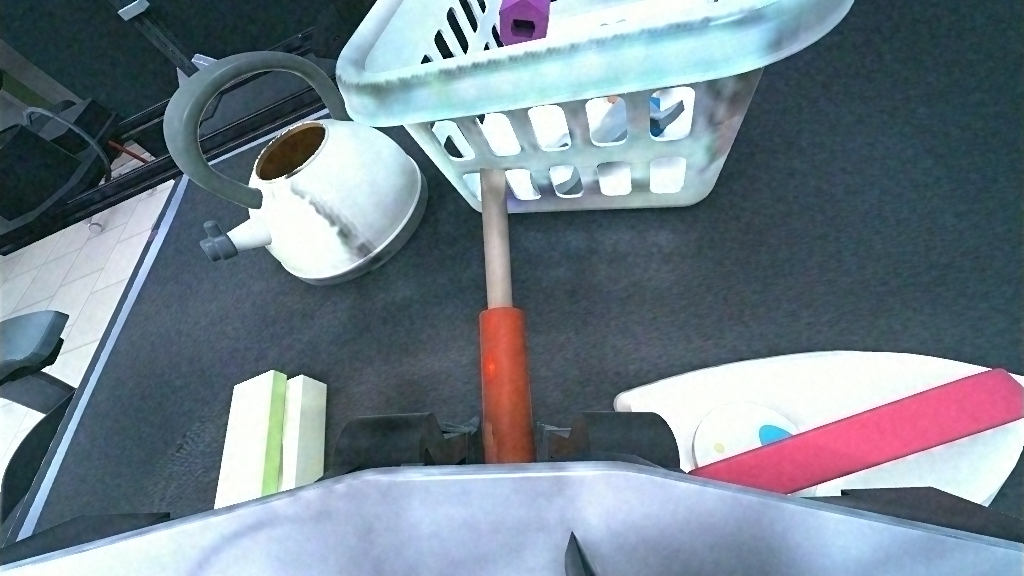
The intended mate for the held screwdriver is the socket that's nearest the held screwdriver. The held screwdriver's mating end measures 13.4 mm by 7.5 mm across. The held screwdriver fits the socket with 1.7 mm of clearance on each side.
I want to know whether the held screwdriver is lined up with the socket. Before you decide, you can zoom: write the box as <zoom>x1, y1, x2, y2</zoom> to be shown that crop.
<zoom>310, 0, 610, 300</zoom>
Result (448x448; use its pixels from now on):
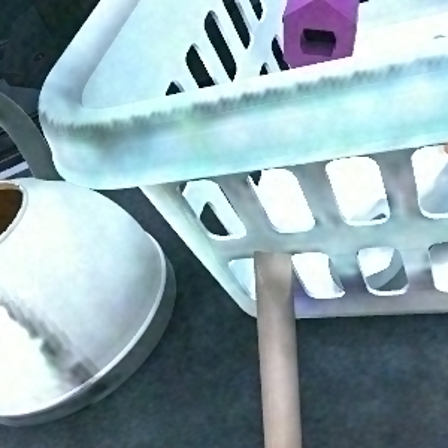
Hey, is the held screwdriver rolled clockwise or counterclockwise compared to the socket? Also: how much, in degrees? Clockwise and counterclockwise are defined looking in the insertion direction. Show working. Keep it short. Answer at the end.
Across its leading end, its midline runs from [253, 252] to [291, 255]
Matched to the socket, that would run from [253, 255] to [291, 253]
So it's rolled about 12° clockwise
Final answer: 12 deg clockwise
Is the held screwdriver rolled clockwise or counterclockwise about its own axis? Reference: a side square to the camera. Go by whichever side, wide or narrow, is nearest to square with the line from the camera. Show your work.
Across its leading end, its midline runs from [253, 252] to [291, 255]
Square to the camera, that would run from [253, 255] to [291, 253]
So it's rolled about 12° clockwise
Final answer: Clockwise
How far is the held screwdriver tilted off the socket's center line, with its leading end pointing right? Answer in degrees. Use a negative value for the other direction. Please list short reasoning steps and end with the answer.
Leading end at [272, 254]
50 mm back along its center line: [280, 384]
If it were straight, that would be at [246, 372]
The difference has a component of 35.5 px right
At about 3.24 px/mm, that's 35.5 / 3.24 = 11.0 mm
Its back end leans asin(11.0 / 50) = 13° that way, so its leading end points left
Final answer: -13
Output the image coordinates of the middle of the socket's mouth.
[317, 42]
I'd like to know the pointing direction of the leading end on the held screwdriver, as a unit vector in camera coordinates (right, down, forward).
[-0.07, -0.93, 0.36]
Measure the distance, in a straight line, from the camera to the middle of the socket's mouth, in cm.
31.3 cm
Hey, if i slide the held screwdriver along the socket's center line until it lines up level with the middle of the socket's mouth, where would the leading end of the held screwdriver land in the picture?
[318, 43]
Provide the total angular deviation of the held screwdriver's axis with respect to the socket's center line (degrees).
14
